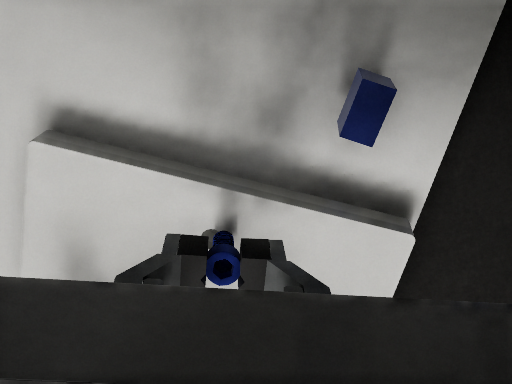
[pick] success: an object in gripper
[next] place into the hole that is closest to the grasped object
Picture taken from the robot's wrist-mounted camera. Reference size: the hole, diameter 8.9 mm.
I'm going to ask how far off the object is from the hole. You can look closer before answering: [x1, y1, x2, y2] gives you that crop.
[160, 200, 260, 300]
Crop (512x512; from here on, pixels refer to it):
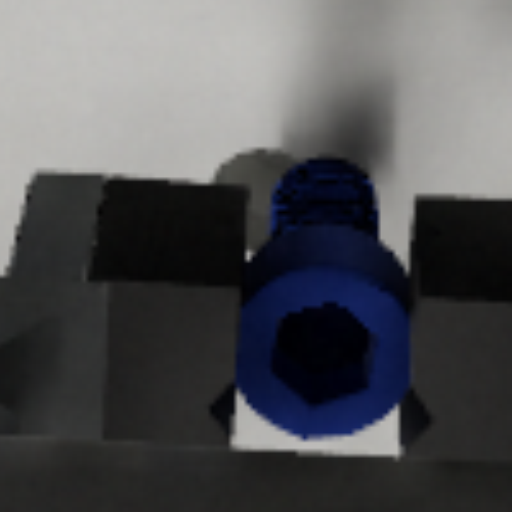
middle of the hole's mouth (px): (266, 202)
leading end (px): (324, 204)
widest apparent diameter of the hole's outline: 118 px
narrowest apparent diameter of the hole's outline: 101 px
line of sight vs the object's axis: 20.3°
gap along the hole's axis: 2.5 mm
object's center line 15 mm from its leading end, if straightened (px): (294, 307)
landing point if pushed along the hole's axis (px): (329, 188)
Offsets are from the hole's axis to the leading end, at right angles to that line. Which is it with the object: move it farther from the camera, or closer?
Move it farther from the camera, 2.8 mm.
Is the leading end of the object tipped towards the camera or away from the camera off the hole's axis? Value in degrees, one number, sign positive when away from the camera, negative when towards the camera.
10.9
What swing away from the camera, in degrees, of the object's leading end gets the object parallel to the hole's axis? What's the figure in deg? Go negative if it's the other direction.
-10.9
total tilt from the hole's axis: 12.1°
